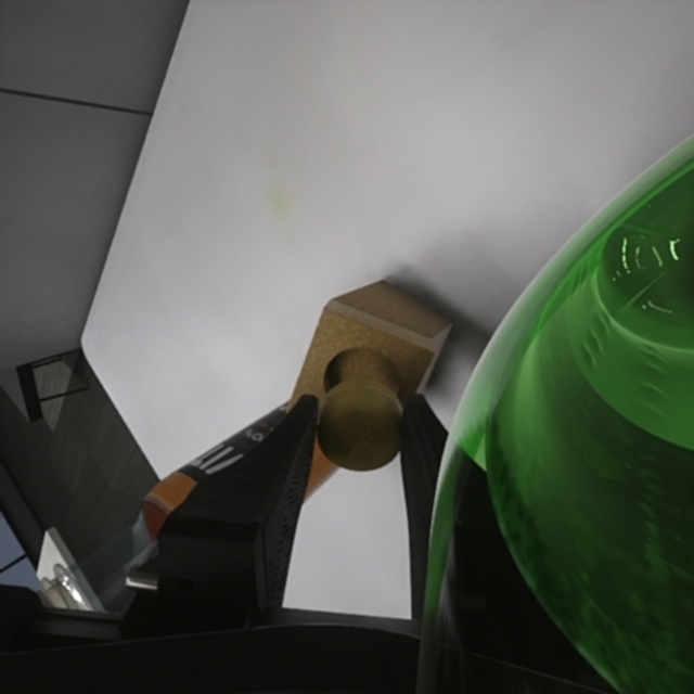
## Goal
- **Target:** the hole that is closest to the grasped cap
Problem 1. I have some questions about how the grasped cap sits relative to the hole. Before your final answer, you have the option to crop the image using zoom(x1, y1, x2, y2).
zoom(280, 350, 460, 530)
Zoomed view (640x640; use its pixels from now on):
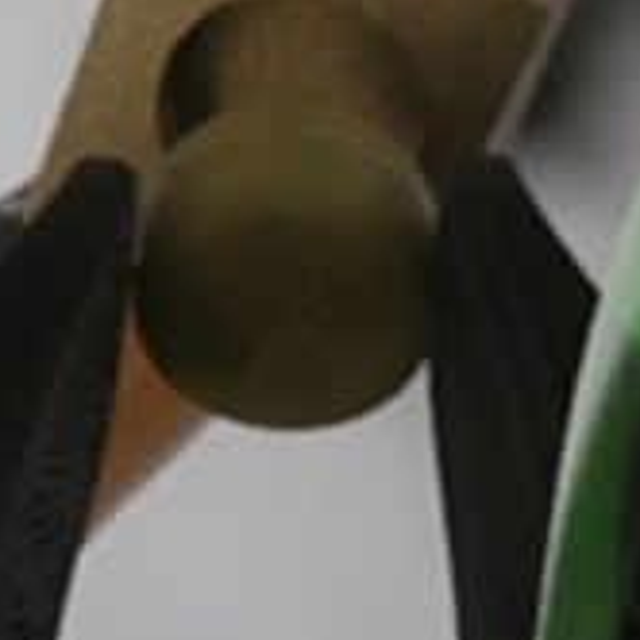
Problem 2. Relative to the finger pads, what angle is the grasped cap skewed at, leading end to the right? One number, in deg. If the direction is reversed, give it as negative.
0
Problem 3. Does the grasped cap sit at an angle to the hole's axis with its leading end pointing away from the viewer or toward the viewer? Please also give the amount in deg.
Toward, 9°
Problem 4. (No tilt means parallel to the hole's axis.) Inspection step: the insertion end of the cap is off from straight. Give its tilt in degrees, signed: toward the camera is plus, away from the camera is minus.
9°
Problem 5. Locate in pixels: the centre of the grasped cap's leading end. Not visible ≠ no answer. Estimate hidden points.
(289, 222)
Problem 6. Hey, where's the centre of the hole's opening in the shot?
(289, 116)
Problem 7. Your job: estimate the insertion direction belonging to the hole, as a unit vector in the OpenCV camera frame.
[0.12, -0.32, 0.94]
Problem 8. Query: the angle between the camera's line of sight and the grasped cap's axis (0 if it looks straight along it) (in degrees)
38°
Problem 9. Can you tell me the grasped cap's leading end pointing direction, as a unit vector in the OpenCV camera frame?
[0.07, -0.47, 0.88]
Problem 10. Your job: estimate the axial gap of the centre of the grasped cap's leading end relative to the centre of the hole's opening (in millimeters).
27.8 mm
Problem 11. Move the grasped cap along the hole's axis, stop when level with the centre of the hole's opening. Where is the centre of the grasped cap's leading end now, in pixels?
(306, 118)
